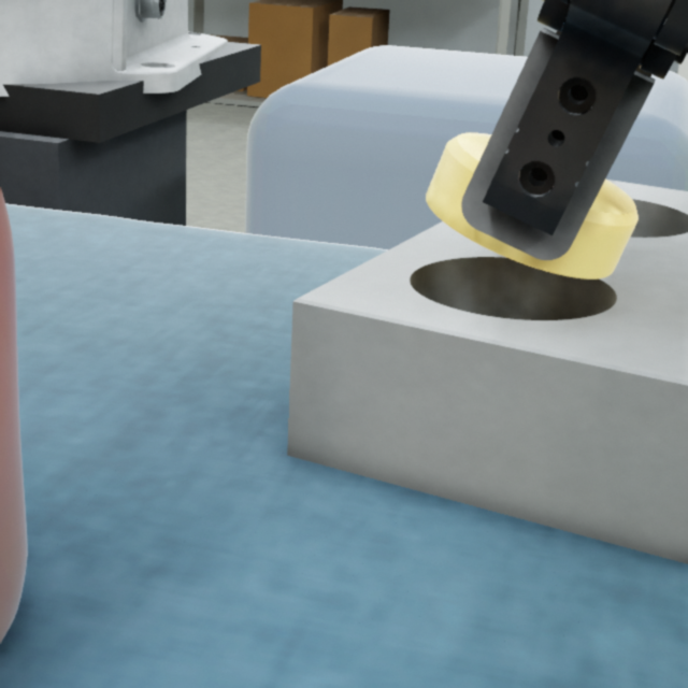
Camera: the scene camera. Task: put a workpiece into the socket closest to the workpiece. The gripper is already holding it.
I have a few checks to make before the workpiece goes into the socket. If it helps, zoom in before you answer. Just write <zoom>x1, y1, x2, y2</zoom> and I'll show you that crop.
<zoom>298, 0, 688, 390</zoom>
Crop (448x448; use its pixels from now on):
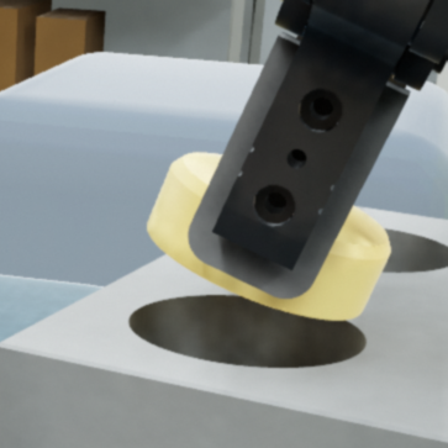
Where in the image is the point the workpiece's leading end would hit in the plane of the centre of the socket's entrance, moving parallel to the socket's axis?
(247, 328)
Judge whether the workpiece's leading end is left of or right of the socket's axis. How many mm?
Right, 0.2 mm
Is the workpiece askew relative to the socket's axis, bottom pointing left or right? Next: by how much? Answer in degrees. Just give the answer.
Left, 15.3°
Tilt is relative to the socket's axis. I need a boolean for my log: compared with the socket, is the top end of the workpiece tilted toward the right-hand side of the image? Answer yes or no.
yes
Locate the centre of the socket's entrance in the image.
(246, 328)
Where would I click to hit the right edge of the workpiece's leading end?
(363, 308)
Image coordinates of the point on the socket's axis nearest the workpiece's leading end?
(252, 269)
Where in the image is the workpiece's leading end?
(253, 268)
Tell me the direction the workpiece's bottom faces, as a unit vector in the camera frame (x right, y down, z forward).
[-0.31, 0.87, 0.38]
